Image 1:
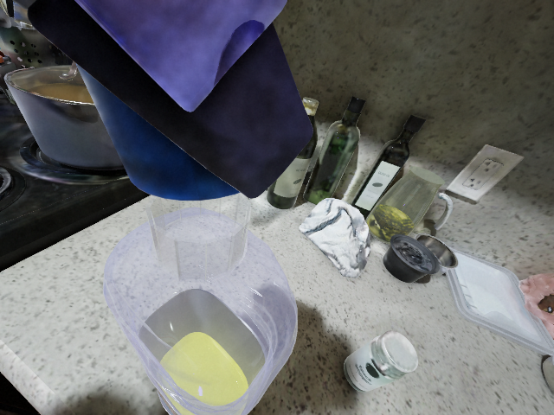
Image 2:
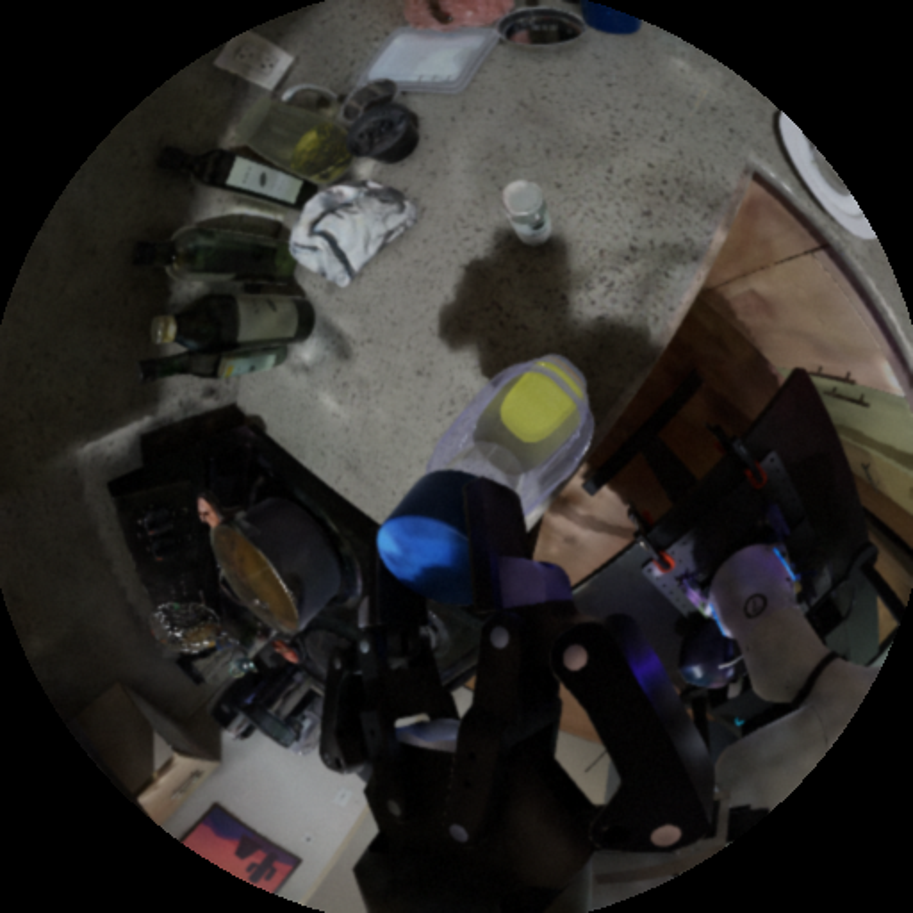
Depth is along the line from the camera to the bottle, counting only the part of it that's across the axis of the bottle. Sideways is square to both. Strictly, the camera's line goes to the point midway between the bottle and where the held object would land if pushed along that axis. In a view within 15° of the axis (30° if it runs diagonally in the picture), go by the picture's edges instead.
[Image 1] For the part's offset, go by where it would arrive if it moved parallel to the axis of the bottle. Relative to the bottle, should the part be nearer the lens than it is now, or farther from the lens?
Farther

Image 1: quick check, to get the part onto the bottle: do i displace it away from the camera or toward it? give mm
away from the camera, 1.8 mm

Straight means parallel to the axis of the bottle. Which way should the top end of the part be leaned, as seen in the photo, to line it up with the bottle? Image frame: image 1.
Right

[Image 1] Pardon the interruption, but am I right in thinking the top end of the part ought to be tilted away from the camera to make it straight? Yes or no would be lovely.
No

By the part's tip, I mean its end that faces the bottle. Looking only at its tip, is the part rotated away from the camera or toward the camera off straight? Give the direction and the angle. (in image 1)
Toward the camera, 3.1°

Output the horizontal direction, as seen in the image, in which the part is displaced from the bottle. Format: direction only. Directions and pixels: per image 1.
right
